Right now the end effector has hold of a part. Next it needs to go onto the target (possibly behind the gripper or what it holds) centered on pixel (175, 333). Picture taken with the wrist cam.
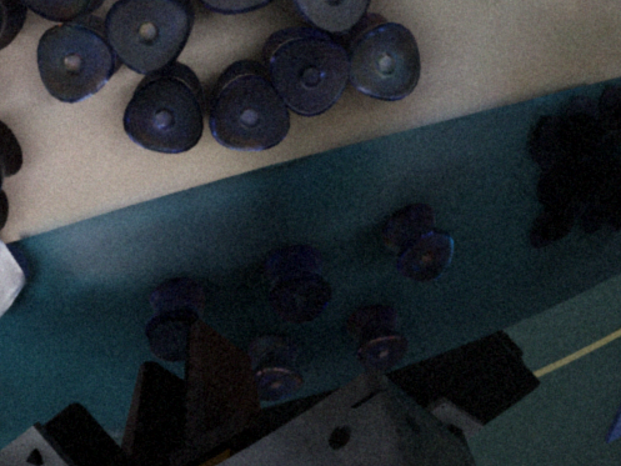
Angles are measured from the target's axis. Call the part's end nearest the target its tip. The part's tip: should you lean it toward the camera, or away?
toward
